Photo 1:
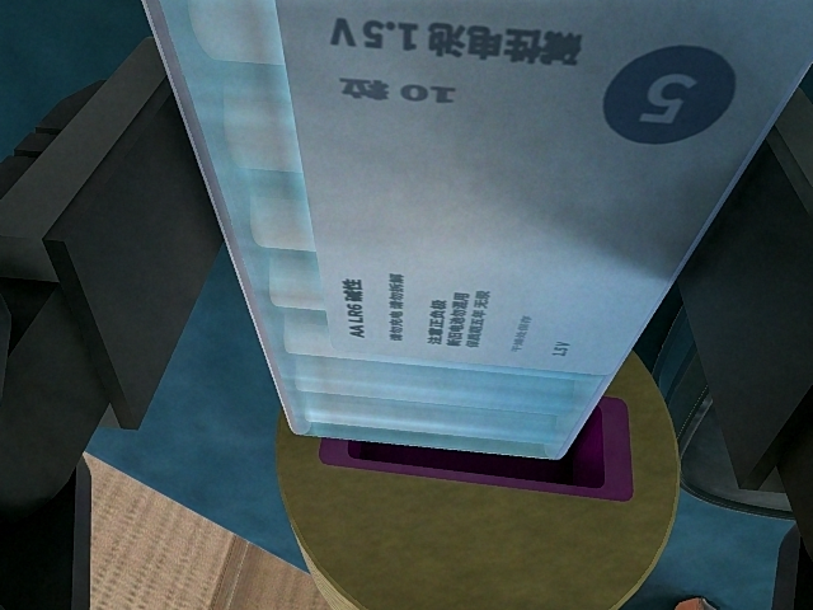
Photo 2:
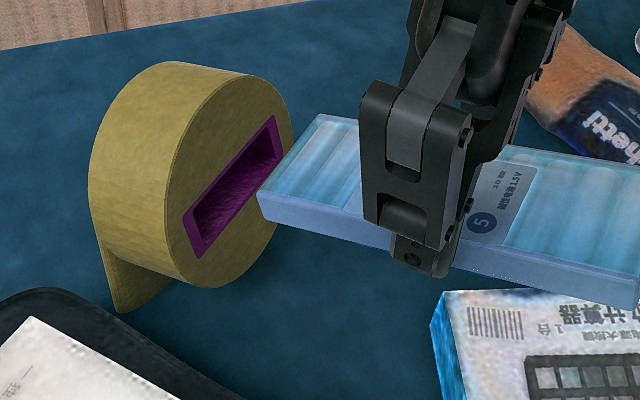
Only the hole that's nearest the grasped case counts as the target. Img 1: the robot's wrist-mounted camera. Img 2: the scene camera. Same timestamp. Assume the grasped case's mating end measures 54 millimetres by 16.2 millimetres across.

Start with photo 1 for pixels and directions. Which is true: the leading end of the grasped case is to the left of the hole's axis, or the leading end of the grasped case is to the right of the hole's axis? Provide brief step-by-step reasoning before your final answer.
Leading end at (428, 413), hole at (477, 430)
Gap along the axis ≈ 22.3 mm
Pushed straight in, it lands at (424, 455)
Its miss has a component of 47.6 px to the left
Scale that way ≈ 4.31 px/mm
Offset = 47.6 / 4.31 = 11.0 mm
Answer: left

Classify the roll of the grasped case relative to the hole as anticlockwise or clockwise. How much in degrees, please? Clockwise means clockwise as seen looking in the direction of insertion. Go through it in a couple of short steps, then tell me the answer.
Across its leading end, its midline runs from (297, 400) to (561, 425)
Matched to the hole, that would run from (298, 397) to (561, 429)
So it's rolled about 1° anticlockwise
Answer: anticlockwise, 1 degree

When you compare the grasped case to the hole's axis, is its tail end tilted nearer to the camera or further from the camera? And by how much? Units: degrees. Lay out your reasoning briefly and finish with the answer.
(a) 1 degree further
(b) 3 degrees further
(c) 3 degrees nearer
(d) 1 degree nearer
If it were straight, the grasped case would be seen about 25° from end-on
It's seen about 22° from end-on
Its tail end leans 25 - 22 = 3° nearer to the camera, so its leading end points further from the camera
Answer: c

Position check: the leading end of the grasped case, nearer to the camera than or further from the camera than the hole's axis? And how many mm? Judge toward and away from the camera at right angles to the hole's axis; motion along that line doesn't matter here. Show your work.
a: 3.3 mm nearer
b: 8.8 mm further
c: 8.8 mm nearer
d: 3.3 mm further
Photo 1: leading end at (428, 413), hole at (477, 430)
Photo 2: leading end at (291, 164), hole at (237, 184)
Let g be the gap along the axis, d the offset away from photo 1's camera, and s the offset to the right in photo 1
s ≈ -11.0 mm
In photo 1 it looks 0.7 mm out along the axis: 0.42 g + 0.9 d + 0.07 s = 0.7
In photo 2 it looks 19.7 mm out along the axis: 0.84 g + 0.38 d - 0.39 s = 19.7
Solving: g = 22.3 mm, d = -8.8 mm
Answer: c
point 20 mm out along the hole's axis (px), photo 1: (487, 391)
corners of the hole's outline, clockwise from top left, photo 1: (360, 375), (601, 404), (605, 489), (345, 457)
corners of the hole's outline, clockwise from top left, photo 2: (267, 124), (276, 160), (204, 247), (191, 211)
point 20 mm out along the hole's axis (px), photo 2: (275, 194)
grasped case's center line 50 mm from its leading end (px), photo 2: (397, 185)
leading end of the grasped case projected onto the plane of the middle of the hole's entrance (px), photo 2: (247, 153)

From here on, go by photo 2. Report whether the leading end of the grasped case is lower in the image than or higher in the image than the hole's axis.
higher

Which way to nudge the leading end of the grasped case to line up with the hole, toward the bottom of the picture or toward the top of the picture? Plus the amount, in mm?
down, 13.9 mm
